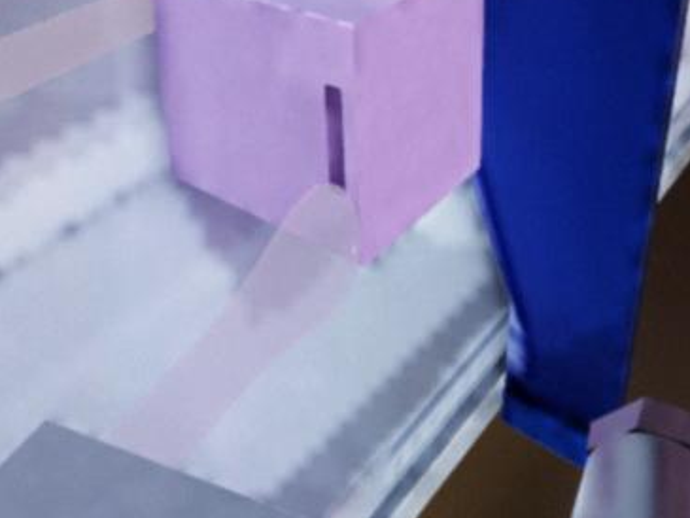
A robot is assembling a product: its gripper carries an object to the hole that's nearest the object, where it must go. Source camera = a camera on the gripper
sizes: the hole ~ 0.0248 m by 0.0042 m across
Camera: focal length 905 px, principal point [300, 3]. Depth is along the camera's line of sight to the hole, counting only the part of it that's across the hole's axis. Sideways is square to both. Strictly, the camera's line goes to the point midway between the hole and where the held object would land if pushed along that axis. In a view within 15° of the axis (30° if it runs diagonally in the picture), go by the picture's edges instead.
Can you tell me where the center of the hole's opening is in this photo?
[335, 141]
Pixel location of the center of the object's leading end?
[354, 213]
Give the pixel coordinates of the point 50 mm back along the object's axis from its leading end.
[231, 352]
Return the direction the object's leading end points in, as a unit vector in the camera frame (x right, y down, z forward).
[0.43, -0.23, 0.87]
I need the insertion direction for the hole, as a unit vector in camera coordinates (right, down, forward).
[0.65, -0.32, 0.69]
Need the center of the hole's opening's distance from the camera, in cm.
18.3 cm
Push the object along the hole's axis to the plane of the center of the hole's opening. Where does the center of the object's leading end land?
[356, 212]
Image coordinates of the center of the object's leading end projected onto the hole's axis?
[333, 142]
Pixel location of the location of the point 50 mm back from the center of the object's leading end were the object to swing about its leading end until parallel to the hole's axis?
[169, 358]
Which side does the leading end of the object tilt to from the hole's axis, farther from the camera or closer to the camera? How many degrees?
Farther, 16°
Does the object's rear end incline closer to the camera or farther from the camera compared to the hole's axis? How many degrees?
Closer, 16°
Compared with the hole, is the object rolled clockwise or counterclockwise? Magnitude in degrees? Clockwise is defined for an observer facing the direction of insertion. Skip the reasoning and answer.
Counterclockwise, 19°
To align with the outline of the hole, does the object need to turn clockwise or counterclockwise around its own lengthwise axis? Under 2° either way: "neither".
Clockwise
